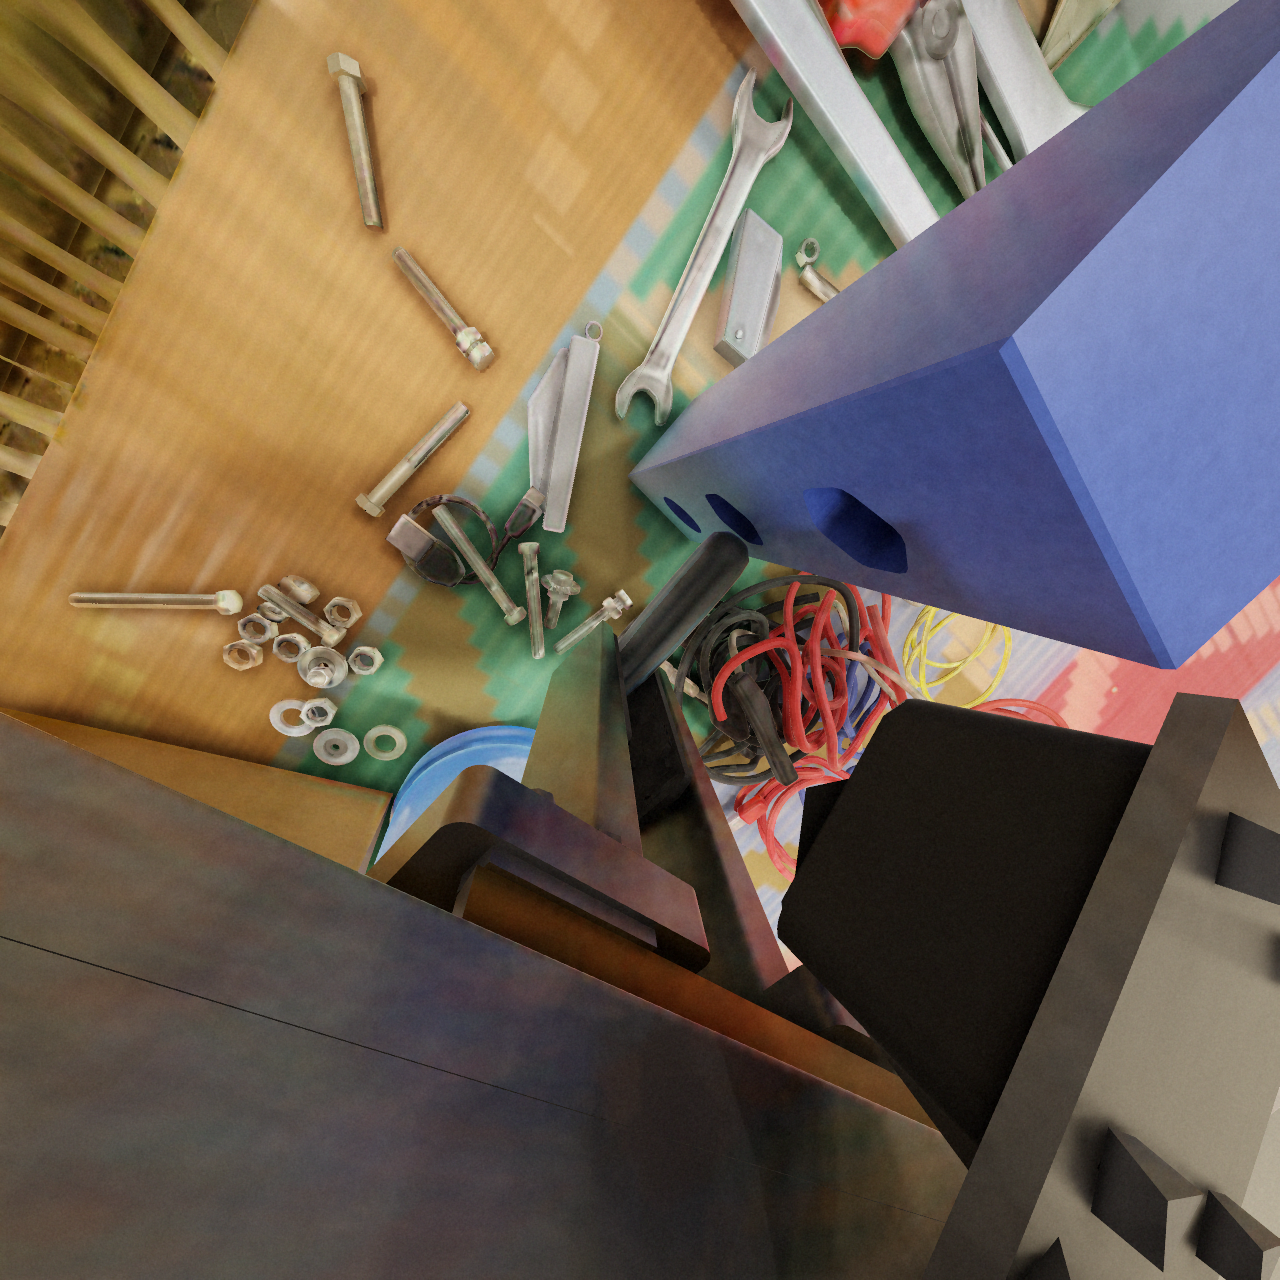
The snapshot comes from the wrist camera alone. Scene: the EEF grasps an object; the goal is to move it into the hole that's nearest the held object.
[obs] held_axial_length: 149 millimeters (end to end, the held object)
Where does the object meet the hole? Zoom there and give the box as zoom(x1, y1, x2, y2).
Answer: zoom(570, 430, 850, 710)
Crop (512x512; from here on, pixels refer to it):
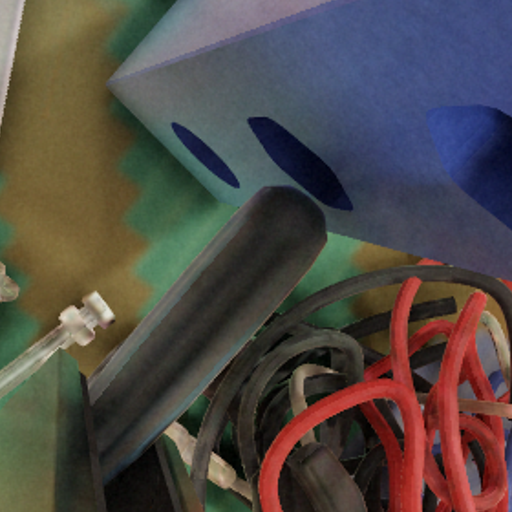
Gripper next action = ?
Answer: Tilt the object's back end 2.0° further from the camera, pivoting on its leading end. Move the object 4.5 mm to the left and 3.8 mm nearer to the camera. Then guide it straight in.
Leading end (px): (307, 200)
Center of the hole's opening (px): (299, 164)
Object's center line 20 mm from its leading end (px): (221, 298)
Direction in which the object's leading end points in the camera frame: [0.65, -0.76, -0.06]
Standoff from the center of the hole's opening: 2.3 mm
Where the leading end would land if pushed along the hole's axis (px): (317, 189)
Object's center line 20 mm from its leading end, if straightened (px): (218, 296)
